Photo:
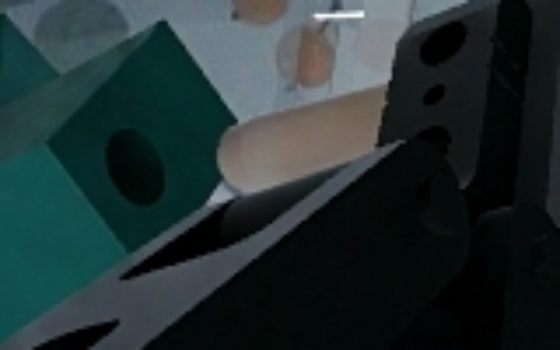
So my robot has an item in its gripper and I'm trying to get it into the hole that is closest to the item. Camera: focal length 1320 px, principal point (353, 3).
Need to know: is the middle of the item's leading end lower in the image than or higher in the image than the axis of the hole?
lower
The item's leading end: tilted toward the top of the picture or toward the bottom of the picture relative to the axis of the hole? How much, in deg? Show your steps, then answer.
Leading end at (227, 161)
20 mm back along its center line: (329, 137)
If it were straight, that would be at (331, 113)
The difference has a component of 20.6 px toward the bottom of the picture
At about 7.07 px/mm, that's 20.6 / 7.07 = 2.9 mm
Its rear end leans asin(2.9 / 20) = 8° that way, so its leading end points toward the top of the picture
Answer: up, 8°
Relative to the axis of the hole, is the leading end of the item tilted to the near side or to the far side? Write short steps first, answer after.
Leading end at (227, 161)
20 mm back along its center line: (329, 137)
If it were straight, that would be at (331, 113)
The difference has a component of 9.4 px to the near side
At about 3.73 px/mm, that's 9.4 / 3.73 = 2.5 mm
Its rear end leans asin(2.5 / 20) = 7° that way, so its leading end points to the far side
Answer: far side
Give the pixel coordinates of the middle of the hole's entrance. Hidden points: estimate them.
(135, 167)
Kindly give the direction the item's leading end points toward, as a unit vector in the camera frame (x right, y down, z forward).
[-0.77, 0.24, 0.59]
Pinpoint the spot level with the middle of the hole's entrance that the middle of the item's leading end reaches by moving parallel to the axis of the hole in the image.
(157, 194)
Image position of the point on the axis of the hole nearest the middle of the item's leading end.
(205, 133)
